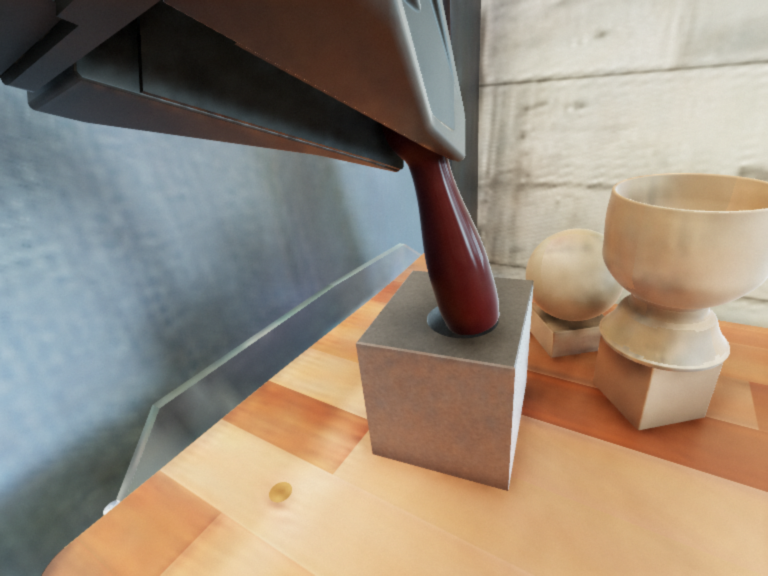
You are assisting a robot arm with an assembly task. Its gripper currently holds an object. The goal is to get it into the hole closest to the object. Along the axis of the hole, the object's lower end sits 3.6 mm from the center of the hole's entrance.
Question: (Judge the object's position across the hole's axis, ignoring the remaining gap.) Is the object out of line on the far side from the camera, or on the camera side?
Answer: On the camera side, 7.2 mm.

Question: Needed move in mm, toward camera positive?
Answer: -7.2 mm

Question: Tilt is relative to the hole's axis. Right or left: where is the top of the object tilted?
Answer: left
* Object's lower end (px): [473, 320]
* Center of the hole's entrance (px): [462, 318]
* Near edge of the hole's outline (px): [462, 338]
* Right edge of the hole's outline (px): [498, 318]
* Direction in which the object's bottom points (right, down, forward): [0.32, 0.85, 0.42]
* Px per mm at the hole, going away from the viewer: 1.5
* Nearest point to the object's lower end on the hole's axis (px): [462, 309]
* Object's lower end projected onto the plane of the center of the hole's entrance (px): [473, 330]
